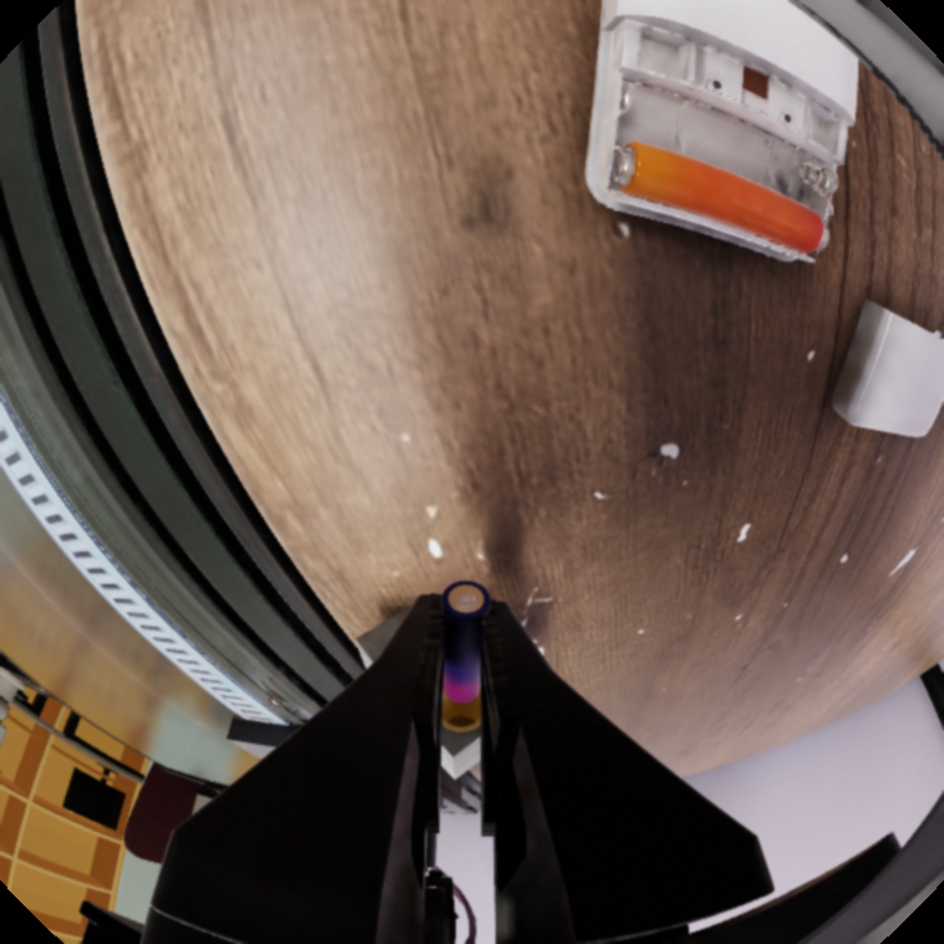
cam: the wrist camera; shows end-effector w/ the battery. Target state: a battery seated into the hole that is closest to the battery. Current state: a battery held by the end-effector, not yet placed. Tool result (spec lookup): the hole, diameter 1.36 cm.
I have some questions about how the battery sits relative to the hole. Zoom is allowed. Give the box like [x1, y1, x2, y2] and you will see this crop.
[380, 590, 550, 760]
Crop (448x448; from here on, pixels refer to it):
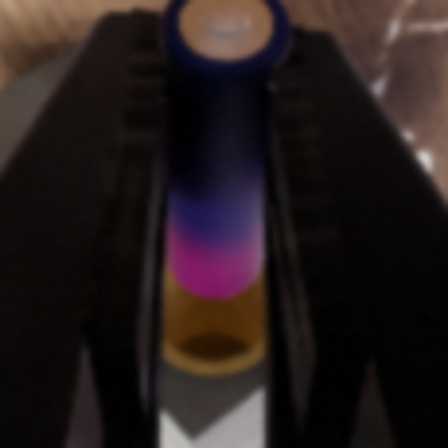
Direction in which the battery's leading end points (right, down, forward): [-0.04, 0.81, 0.59]
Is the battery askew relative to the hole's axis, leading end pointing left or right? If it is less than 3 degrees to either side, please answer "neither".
neither
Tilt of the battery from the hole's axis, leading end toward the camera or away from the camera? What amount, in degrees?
1 degree toward
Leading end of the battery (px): [215, 258]
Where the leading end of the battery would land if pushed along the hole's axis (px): [215, 292]
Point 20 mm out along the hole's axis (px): [212, 234]
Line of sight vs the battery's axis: 25 degrees
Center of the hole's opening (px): [212, 307]
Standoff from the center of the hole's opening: 10 mm
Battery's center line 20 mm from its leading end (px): [219, 170]
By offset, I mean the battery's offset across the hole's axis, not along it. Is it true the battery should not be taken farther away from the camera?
Yes
